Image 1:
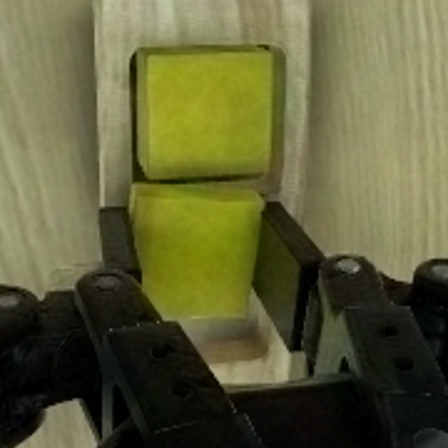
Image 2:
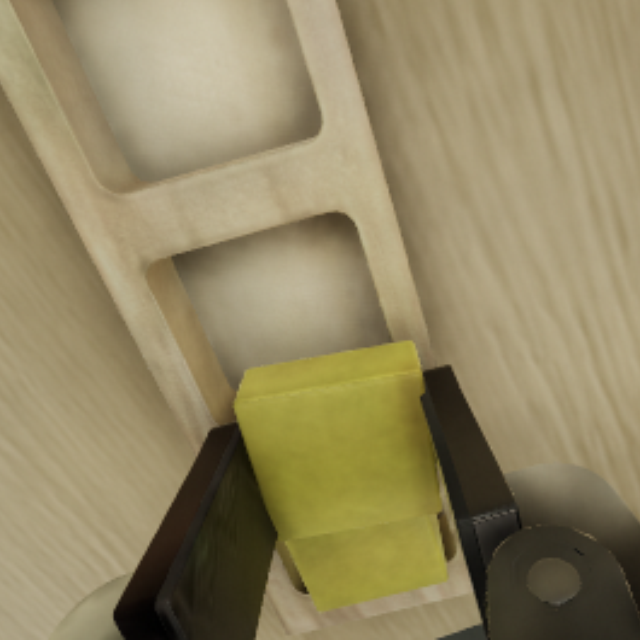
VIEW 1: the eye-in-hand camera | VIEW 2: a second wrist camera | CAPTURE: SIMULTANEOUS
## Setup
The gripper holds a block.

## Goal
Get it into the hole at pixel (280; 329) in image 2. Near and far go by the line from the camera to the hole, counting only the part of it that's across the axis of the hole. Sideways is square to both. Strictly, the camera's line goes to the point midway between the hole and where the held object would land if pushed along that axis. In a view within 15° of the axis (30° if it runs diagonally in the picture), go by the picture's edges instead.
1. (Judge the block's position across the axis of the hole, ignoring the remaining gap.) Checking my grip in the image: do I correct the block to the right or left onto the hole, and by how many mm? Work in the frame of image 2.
Left, 15.1 mm

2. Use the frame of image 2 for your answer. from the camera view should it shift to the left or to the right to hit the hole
to the left

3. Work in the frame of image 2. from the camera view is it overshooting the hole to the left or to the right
to the right

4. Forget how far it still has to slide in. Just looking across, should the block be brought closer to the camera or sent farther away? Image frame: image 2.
closer

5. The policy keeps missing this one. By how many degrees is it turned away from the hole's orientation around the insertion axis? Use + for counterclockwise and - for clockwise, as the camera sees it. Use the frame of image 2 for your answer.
-6°

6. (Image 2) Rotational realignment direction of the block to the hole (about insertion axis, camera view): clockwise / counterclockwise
counterclockwise

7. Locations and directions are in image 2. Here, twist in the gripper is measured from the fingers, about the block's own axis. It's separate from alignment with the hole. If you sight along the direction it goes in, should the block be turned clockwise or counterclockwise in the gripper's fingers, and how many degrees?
Counterclockwise, 6 degrees

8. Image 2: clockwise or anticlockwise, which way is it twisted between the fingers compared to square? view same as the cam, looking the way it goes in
clockwise
